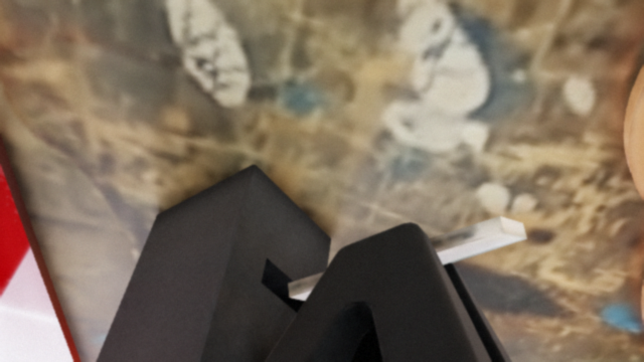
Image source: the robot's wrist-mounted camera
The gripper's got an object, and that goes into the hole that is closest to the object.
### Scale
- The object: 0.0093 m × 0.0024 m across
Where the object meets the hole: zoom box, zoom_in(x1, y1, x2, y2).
zoom_in(210, 82, 490, 362)
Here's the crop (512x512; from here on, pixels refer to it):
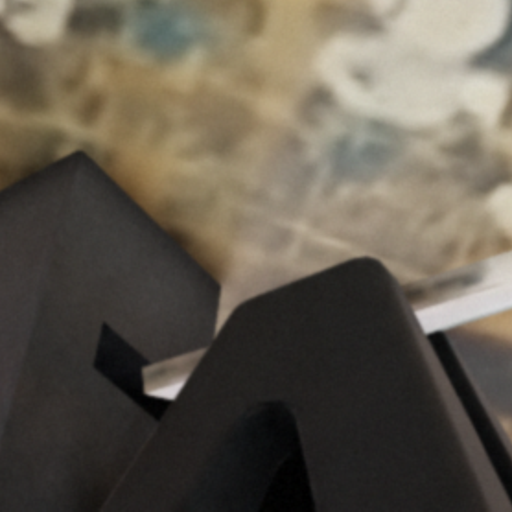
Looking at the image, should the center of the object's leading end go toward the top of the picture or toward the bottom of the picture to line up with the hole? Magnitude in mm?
2.0 mm up
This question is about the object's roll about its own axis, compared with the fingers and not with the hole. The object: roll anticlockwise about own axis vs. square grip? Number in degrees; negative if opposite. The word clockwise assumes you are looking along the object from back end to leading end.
24
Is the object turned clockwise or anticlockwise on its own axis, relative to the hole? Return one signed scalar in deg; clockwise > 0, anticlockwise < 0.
-25
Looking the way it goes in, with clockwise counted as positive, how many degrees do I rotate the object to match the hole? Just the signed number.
+25
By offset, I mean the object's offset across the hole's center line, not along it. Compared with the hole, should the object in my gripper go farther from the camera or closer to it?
It should go farther from the camera.
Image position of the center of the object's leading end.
(175, 388)
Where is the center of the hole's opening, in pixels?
(139, 379)
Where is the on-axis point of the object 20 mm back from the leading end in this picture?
(362, 327)
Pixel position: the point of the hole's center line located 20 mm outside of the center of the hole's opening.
(315, 311)
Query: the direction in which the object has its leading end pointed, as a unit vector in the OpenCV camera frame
[-0.80, 0.34, 0.50]
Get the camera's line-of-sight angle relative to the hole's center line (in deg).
55
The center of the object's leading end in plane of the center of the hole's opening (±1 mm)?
no
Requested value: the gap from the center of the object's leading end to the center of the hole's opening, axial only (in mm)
4.3
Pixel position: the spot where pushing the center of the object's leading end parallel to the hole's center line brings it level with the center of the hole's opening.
(139, 402)
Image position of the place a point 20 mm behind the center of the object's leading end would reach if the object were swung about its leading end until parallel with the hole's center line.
(360, 319)
